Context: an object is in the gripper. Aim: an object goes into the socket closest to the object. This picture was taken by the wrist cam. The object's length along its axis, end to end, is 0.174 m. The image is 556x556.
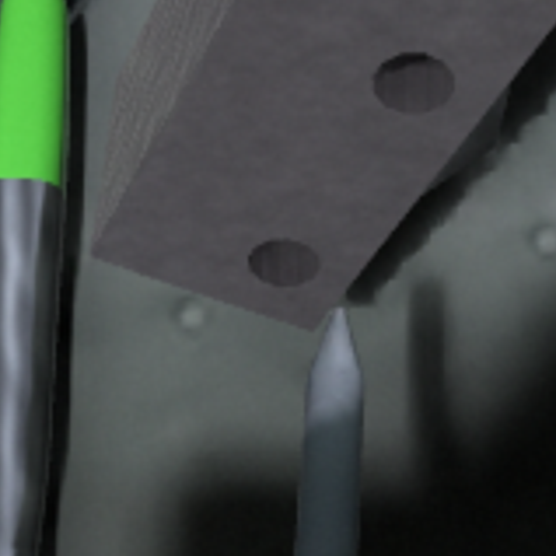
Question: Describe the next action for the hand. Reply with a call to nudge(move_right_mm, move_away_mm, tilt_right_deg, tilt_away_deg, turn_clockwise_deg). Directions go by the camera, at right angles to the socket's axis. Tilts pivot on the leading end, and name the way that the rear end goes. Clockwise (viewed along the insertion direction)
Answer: nudge(6.3, -1.7, 0, 0, 0)
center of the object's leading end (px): (339, 310)
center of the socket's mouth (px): (413, 84)
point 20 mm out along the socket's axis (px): (410, 238)
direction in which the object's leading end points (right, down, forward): [0.03, -0.84, 0.55]
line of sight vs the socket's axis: 43 deg
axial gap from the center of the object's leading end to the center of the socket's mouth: 27.3 mm
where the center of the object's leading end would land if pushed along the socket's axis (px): (349, 95)
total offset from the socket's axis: 6.5 mm
